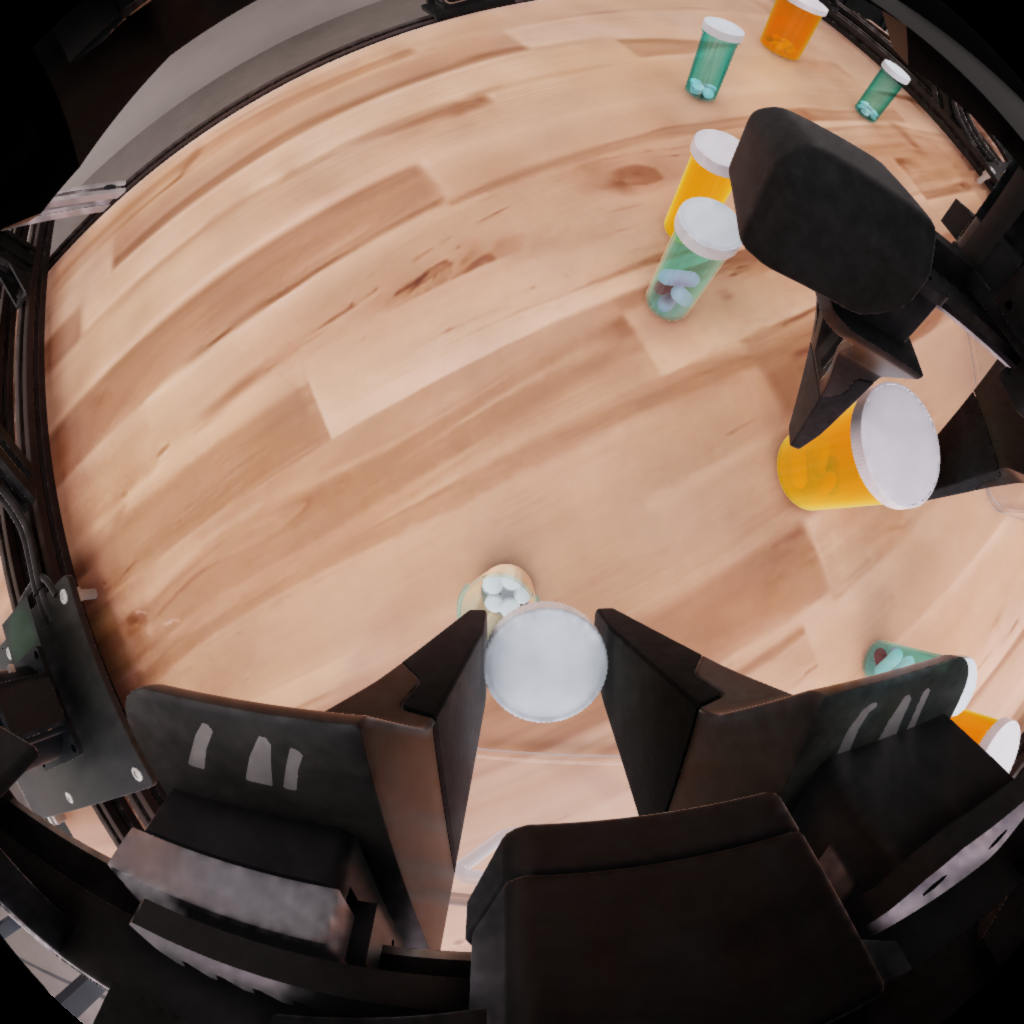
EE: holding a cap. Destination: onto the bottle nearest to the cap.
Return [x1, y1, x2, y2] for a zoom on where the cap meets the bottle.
[380, 520, 640, 780]
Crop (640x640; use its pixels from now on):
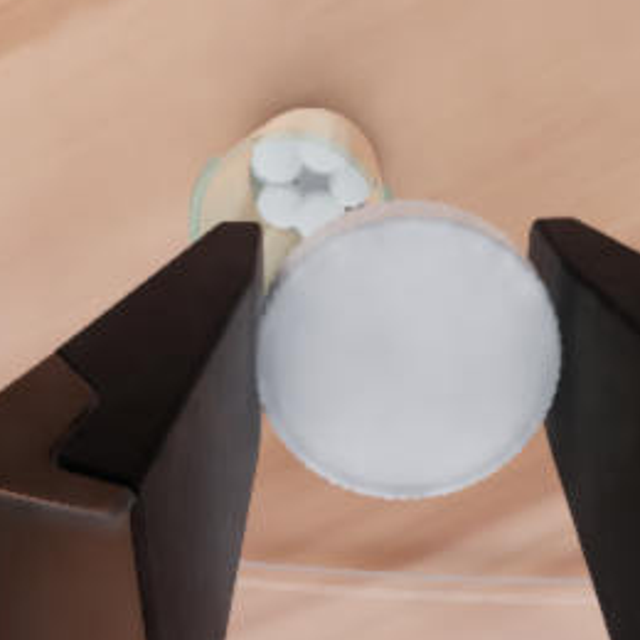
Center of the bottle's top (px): (288, 231)
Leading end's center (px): (405, 339)
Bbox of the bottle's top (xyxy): [189, 132, 389, 328]
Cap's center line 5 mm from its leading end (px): (408, 359)
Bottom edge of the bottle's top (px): (289, 329)
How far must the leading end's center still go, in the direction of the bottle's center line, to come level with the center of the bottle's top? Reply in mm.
Unclear from nearly end-on: probably 20 to 34 mm. A side view would settle it.
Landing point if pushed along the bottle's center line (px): (394, 278)
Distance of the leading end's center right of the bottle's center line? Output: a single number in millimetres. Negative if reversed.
12.0
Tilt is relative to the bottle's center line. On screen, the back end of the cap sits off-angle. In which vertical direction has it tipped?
Down
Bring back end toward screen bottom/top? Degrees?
Toward screen top, 4.7°
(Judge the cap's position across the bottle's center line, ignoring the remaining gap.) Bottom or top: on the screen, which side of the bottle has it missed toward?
bottom
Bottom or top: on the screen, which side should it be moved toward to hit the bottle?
top
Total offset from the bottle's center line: 13.2 mm
